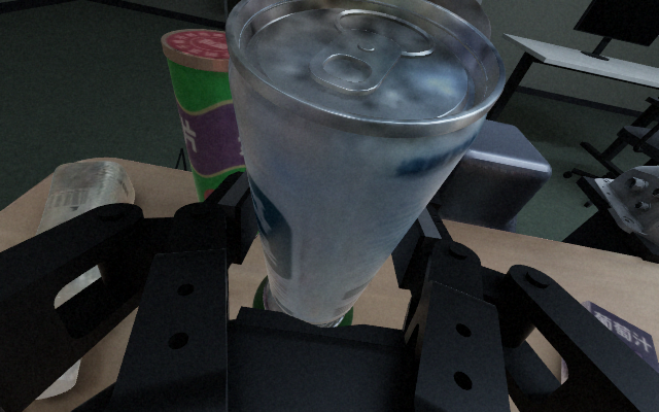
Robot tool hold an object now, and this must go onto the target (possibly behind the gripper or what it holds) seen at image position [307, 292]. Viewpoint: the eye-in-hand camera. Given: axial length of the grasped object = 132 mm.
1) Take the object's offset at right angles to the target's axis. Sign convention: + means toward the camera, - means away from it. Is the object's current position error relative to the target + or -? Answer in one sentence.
The error is -.

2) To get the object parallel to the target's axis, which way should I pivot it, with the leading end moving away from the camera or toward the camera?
Toward

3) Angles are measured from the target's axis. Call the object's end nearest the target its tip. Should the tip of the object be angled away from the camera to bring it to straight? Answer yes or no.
no

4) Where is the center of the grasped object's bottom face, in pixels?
(315, 277)

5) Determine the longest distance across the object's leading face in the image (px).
90 px

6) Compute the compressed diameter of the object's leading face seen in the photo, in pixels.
88 px

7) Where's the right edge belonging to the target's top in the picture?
(349, 302)

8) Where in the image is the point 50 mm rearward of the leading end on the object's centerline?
(324, 238)

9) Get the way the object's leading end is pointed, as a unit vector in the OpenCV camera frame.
[-0.12, 0.55, 0.82]

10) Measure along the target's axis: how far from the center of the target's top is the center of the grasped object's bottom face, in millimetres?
14.8 mm

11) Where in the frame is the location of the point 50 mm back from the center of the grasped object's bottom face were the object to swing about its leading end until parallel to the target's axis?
(330, 219)

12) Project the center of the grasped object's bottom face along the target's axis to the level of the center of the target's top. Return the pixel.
(312, 290)

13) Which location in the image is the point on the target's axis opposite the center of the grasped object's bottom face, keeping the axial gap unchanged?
(310, 279)

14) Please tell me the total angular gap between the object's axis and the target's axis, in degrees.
12.4°

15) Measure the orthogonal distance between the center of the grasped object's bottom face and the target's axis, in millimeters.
3.7 mm
